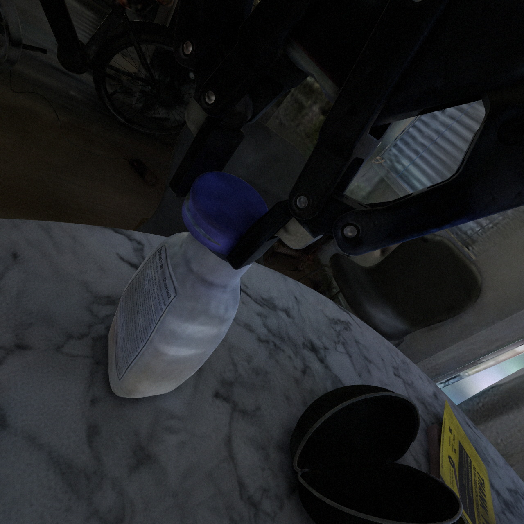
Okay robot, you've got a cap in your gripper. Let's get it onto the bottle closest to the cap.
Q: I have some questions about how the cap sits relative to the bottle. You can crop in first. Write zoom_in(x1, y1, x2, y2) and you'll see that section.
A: zoom_in(130, 140, 290, 300)
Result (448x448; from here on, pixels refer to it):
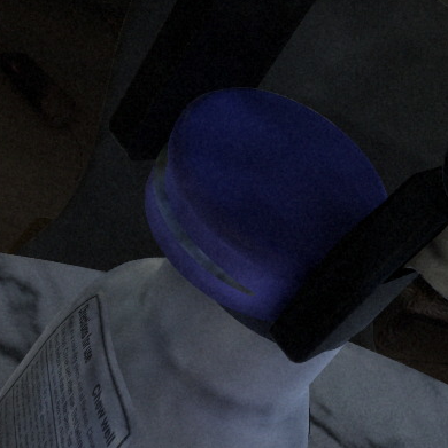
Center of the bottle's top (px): (274, 274)
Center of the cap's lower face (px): (255, 228)
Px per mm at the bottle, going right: 5.7
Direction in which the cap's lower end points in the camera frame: [-0.51, 0.54, 0.67]
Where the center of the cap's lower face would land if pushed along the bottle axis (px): (242, 246)
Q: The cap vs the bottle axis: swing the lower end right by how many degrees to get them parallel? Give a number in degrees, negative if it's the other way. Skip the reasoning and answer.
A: -1
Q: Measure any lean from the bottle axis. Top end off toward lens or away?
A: toward
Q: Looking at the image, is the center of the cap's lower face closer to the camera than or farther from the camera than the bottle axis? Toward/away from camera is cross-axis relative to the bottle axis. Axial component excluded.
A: Farther
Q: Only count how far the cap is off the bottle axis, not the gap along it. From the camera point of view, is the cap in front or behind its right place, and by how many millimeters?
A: Behind, 1.1 mm
